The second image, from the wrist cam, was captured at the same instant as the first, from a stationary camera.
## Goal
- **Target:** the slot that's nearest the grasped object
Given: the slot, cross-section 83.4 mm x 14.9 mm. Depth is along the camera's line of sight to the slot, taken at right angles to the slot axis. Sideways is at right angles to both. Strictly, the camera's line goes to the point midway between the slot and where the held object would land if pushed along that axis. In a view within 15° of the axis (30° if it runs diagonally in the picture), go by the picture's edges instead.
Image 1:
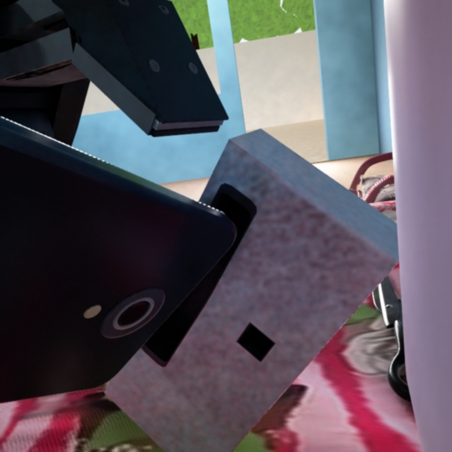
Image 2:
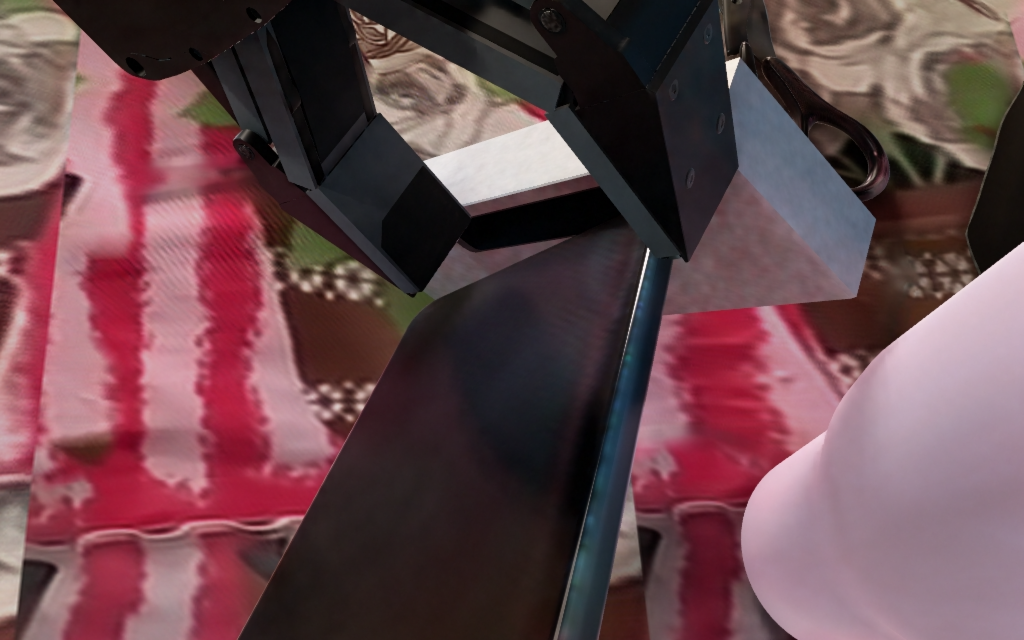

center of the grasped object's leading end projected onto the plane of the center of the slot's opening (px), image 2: (560,217)
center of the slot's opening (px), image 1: (190,287)
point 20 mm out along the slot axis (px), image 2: (533,283)
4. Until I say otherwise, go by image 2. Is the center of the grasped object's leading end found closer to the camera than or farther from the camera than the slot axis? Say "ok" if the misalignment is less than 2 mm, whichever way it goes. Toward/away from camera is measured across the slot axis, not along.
ok
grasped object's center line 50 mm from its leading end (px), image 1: (49,296)
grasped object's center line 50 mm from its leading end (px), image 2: (490,390)
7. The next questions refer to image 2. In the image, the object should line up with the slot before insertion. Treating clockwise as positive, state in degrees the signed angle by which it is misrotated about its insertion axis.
+3°
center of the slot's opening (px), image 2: (559,218)
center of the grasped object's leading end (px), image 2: (541,265)
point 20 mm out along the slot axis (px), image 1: (157,313)
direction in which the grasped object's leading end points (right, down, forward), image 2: [0.24, -0.58, 0.78]
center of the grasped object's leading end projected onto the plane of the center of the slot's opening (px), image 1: (190,287)
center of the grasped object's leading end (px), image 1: (167,305)
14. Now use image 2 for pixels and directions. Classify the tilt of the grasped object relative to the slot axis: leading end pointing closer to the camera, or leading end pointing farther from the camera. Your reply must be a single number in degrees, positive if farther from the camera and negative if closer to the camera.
29
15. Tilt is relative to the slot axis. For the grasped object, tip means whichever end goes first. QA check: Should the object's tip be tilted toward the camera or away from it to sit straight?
The tip should be tilted 29° toward the camera.
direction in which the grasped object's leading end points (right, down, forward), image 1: [0.49, 0.19, 0.85]
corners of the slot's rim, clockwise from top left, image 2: (443,224), (666,172), (704,210), (479,252)
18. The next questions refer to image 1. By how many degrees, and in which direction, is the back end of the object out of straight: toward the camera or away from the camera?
19°, toward the camera
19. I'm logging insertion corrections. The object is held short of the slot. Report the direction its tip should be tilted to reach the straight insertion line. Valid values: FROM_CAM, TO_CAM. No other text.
TO_CAM
